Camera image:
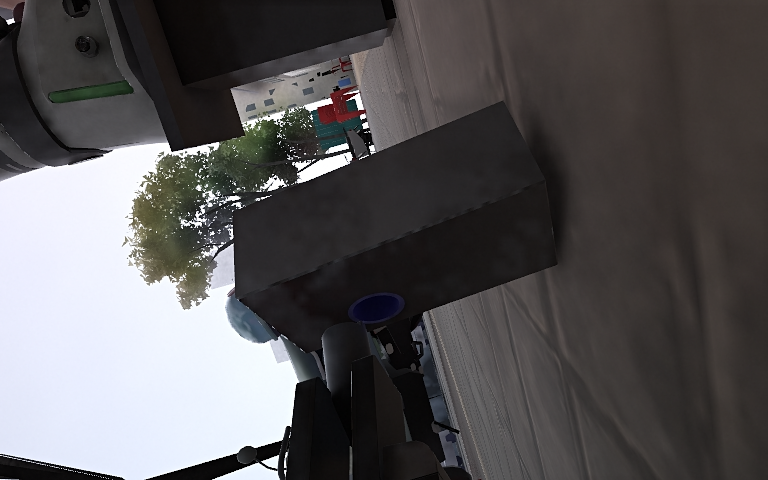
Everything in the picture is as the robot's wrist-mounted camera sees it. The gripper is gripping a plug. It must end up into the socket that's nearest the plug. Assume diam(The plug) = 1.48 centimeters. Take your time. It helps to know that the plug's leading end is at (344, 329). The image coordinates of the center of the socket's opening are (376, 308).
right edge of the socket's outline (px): (400, 303)
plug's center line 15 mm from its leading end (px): (350, 372)
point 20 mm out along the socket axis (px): (388, 362)
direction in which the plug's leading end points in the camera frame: [-0.18, -0.78, 0.60]
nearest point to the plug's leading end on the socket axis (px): (380, 327)
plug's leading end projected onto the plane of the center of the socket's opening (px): (340, 309)
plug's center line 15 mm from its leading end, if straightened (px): (351, 372)

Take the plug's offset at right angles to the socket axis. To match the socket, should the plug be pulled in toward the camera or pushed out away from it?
Pushed out

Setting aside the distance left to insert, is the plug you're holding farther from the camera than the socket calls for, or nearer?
Nearer

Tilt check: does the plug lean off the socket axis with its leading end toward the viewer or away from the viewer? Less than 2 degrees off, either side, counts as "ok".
ok
